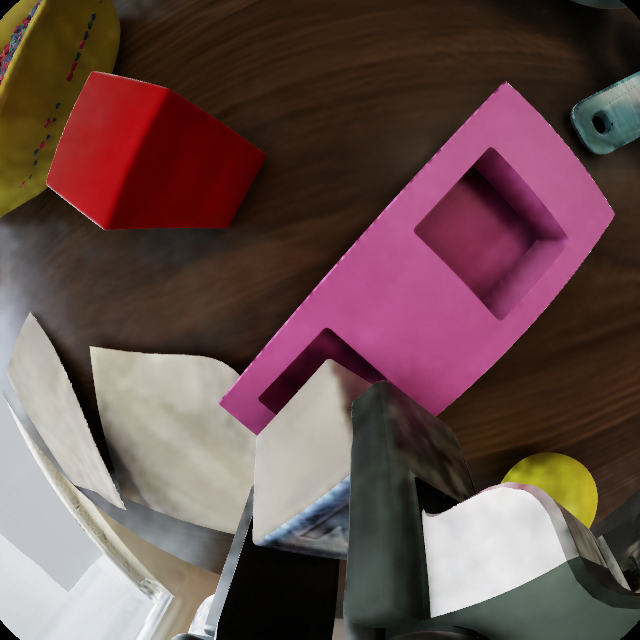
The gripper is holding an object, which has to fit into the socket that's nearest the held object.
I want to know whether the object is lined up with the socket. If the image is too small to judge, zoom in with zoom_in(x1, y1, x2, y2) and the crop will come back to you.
zoom_in(180, 270, 520, 610)
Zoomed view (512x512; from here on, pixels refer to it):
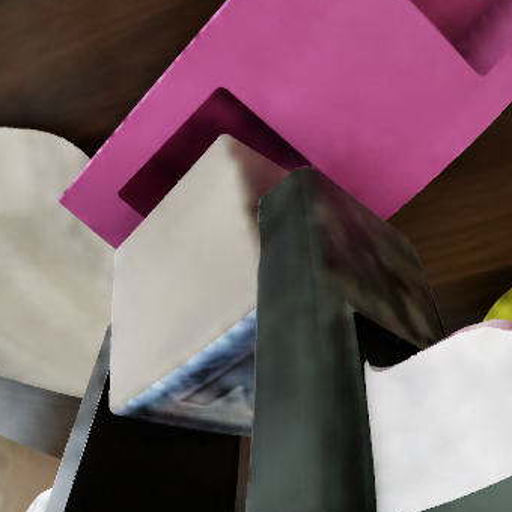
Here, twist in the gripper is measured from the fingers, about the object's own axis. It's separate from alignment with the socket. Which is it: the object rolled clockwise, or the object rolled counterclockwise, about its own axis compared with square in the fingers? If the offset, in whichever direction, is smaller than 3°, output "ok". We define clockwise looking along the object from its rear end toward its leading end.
ok
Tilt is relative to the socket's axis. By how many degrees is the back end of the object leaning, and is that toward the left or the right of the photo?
18°, toward the right.
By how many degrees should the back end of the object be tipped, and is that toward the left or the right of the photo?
18°, toward the left.
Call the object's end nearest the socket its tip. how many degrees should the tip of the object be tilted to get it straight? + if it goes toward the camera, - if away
-6°
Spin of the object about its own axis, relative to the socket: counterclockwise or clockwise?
Counterclockwise
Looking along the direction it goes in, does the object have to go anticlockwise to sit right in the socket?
No
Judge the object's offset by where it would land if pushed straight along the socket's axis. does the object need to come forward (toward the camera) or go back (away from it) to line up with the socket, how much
forward, 1 mm
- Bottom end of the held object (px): [237, 233]
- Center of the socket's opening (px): [232, 201]
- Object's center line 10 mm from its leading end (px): [250, 279]
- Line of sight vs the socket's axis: 32°
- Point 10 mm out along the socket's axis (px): [224, 234]
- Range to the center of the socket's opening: 7.8 cm
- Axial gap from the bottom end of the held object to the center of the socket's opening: 7 mm
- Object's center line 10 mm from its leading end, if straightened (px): [229, 273]
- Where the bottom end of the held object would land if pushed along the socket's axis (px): [242, 209]
